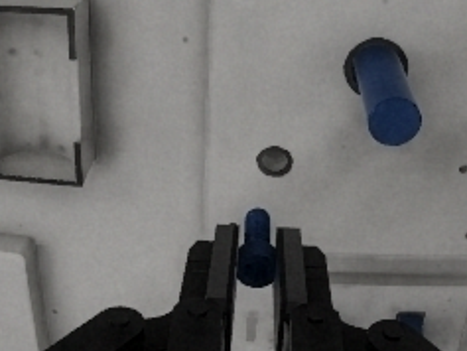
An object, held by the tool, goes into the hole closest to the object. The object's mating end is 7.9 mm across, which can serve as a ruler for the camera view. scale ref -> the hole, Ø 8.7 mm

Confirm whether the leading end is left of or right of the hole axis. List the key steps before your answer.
Leading end at [257, 218], hole at [274, 161]
Gap along the axis ≈ 33.9 mm
Pushed straight in, it lands at [260, 165]
Its miss has a component of 14.3 px left
Scale that way ≈ 2.82 px/mm
Offset = 14.3 / 2.82 = 5.1 mm
Final answer: Left
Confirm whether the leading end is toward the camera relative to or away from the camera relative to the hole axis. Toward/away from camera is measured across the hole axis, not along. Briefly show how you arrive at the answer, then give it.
Leading end at [257, 218], hole at [274, 161]
Gap along the axis ≈ 33.9 mm
Pushed straight in, it lands at [260, 165]
Its miss has a component of 4.1 px away from the camera
Scale that way ≈ 2.45 px/mm
Offset = 4.1 / 2.45 = 1.7 mm
Final answer: Away
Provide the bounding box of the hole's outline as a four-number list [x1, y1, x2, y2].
[262, 150, 287, 172]
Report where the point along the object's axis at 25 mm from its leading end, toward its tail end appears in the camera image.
[256, 266]
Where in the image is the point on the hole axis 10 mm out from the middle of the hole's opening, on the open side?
[274, 176]
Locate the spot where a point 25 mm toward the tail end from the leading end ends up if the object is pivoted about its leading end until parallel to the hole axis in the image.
[255, 266]
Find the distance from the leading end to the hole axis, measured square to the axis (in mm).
5.3 mm
